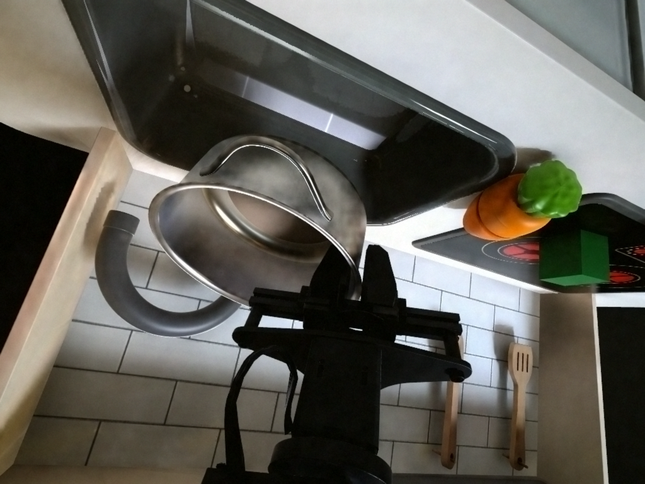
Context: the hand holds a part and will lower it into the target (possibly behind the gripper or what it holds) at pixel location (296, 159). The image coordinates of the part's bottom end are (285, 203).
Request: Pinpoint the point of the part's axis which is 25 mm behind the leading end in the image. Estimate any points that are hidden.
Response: (271, 231)
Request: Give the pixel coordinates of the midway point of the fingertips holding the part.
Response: (358, 257)
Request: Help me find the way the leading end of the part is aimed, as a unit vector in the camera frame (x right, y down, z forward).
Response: [0.27, -0.77, 0.58]
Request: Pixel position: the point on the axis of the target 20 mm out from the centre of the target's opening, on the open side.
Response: (290, 185)
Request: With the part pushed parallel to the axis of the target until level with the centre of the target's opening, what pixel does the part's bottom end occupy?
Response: (295, 158)
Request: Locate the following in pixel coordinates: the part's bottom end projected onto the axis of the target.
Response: (286, 203)
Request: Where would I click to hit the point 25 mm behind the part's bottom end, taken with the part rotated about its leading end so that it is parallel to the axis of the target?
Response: (277, 238)
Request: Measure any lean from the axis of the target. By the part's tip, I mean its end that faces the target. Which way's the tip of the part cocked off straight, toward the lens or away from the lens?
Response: Away
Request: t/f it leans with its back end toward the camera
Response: true
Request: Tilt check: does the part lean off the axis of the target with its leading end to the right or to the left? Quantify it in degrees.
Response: 10° right
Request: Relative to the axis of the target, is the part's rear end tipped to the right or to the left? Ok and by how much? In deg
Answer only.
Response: 10° left
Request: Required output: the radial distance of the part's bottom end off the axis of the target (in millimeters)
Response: 1.0
